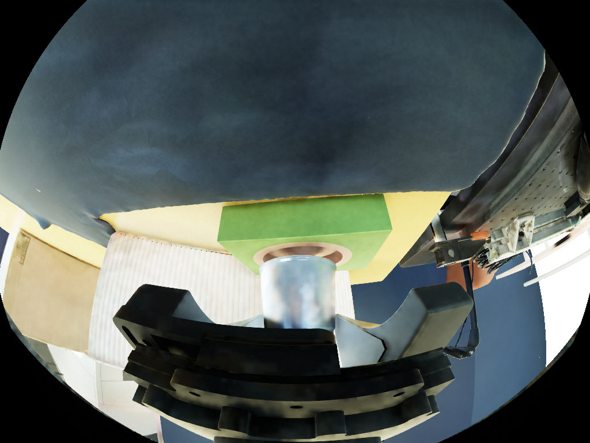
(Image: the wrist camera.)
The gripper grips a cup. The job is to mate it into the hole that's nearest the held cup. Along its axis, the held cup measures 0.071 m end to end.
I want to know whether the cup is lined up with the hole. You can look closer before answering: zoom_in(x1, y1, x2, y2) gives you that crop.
zoom_in(220, 200, 370, 350)
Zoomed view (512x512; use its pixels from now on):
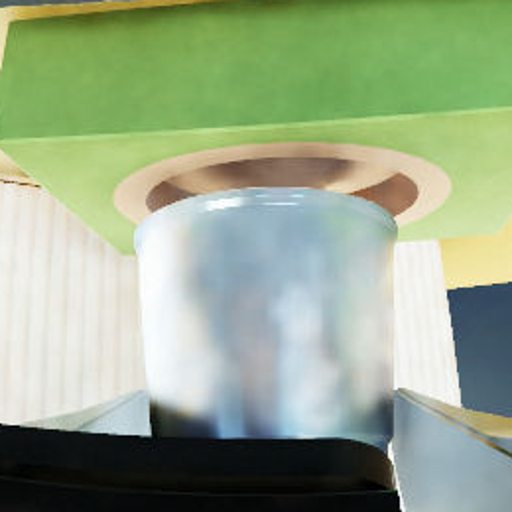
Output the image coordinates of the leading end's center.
[265, 239]
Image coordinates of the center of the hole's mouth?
[282, 205]
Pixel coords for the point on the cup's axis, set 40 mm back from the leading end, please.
[271, 395]
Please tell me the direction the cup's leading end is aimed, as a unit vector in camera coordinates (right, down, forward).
[-0.03, -0.82, 0.57]
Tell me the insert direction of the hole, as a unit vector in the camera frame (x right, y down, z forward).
[-0.02, -0.88, 0.48]
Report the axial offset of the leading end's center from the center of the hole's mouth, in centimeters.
1.02 cm
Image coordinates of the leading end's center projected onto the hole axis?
[283, 242]
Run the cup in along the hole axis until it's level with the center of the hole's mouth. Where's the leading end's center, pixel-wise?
[265, 201]
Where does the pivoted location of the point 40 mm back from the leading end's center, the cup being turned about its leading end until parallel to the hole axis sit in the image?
[269, 397]
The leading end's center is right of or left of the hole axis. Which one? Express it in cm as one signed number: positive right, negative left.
-0.45
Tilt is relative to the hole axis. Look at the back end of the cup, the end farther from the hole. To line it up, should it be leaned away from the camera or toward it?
Away
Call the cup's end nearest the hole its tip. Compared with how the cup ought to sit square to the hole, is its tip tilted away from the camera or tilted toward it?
Away from the camera
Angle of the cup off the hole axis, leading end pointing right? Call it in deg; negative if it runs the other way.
-0.7
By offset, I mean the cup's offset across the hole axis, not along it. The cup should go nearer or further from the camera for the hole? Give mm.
Further, 3.5 mm.
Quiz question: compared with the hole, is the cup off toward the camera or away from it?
Toward it
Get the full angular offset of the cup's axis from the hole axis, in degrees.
6.3°
